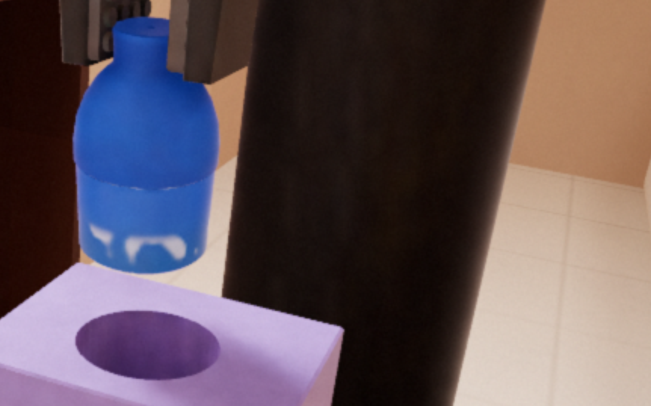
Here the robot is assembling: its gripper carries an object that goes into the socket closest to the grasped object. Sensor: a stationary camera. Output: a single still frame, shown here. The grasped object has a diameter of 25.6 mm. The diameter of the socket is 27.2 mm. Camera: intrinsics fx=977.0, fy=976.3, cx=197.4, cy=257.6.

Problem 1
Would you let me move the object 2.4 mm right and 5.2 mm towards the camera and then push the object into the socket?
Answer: No. Tilt the object's rear end 2° right and 5° away from the camera, pivoting on its bottom. Then make that move, and guide it straight in.
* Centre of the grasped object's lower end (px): (143, 245)
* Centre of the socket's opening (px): (148, 342)
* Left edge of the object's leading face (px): (79, 242)
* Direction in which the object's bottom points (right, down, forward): [-0.06, 0.88, 0.48]
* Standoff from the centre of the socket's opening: 17.6 mm
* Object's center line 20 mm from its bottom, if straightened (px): (151, 141)
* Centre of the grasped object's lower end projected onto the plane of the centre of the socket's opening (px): (136, 329)
